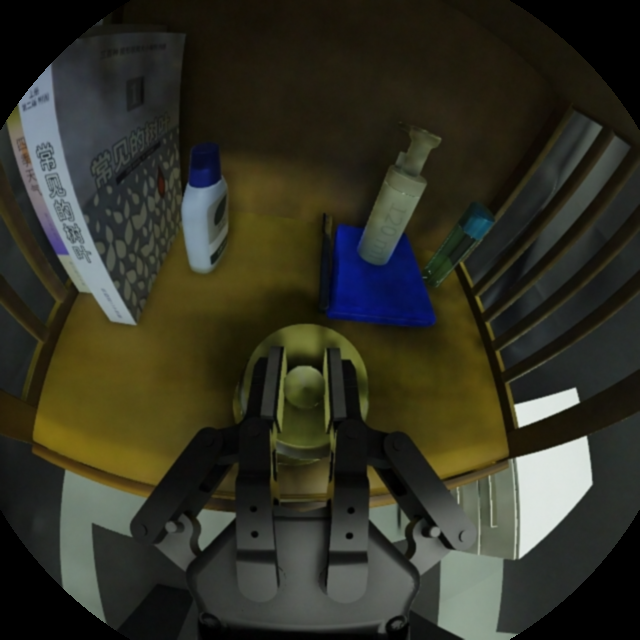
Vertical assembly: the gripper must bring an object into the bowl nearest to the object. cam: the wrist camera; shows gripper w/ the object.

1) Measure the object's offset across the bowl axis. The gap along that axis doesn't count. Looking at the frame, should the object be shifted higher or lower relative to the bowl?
Higher
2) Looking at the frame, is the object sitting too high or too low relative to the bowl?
Too low
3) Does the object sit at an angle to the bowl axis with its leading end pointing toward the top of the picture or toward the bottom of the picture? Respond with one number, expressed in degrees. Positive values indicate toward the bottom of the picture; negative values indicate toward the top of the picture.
-20
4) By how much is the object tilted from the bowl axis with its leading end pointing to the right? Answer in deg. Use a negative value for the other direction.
12
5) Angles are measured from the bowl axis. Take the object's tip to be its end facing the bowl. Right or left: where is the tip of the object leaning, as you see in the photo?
right
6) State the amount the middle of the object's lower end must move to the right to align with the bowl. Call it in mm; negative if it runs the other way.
3.5
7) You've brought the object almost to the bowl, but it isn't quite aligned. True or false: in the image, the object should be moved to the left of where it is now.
False
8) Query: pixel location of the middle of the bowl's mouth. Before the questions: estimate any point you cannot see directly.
(305, 392)
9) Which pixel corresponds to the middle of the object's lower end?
(305, 385)
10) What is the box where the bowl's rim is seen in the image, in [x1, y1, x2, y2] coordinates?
[242, 336, 363, 454]
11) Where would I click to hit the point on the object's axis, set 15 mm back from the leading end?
(304, 386)
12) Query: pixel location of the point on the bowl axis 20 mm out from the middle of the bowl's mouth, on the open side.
(312, 382)
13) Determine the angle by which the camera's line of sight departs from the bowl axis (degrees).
20
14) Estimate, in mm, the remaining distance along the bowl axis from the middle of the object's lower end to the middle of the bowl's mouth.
18.2 mm
